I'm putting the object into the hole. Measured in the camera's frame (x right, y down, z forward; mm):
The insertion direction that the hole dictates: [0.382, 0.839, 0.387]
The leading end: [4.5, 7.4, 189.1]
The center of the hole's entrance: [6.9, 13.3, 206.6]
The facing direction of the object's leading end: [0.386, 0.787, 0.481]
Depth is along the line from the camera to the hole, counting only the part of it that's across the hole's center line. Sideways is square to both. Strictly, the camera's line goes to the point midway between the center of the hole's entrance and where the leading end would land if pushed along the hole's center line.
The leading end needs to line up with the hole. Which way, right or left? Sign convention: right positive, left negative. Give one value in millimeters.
-0.4
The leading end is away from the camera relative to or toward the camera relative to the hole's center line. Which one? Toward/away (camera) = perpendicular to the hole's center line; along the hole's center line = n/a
toward
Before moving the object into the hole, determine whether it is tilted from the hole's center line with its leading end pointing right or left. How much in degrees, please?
right, 1°
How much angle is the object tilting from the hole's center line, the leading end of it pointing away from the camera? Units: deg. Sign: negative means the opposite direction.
6
